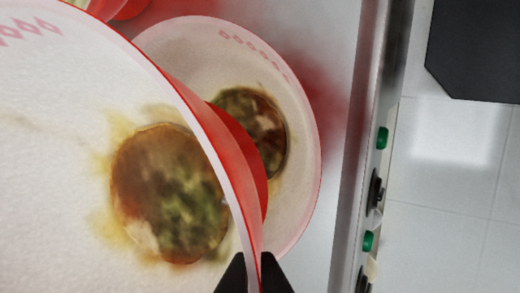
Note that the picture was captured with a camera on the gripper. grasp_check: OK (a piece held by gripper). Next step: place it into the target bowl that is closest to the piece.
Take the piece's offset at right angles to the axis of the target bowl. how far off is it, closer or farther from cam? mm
closer, 8 mm

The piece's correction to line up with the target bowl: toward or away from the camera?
Away

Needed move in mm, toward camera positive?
-8 mm

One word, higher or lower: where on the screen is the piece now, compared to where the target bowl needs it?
lower
